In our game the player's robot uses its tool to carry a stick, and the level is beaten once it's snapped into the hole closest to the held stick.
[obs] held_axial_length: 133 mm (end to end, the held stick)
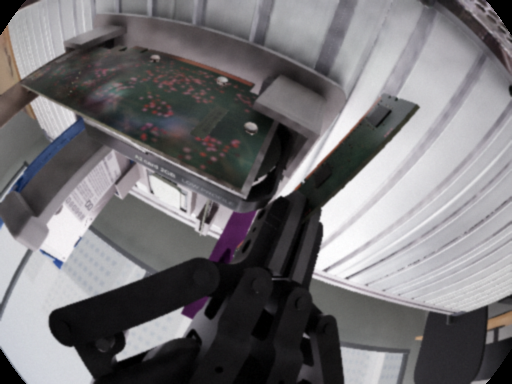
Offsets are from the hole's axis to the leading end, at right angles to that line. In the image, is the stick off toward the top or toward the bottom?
Bottom

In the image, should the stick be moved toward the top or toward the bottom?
Top

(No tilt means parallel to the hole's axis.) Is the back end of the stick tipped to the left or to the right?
right

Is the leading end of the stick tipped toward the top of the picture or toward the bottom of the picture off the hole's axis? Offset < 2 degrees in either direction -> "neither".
down
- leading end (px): (231, 265)
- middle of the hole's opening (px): (221, 267)
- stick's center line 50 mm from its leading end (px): (276, 223)
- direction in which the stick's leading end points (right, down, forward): [-0.55, 0.65, 0.53]
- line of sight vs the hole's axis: 15 degrees

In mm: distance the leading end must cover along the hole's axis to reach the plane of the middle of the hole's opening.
Hard to tell when looking along the axis: probably 20 to 38 mm. A side view would settle it.
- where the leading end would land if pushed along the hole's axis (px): (224, 271)
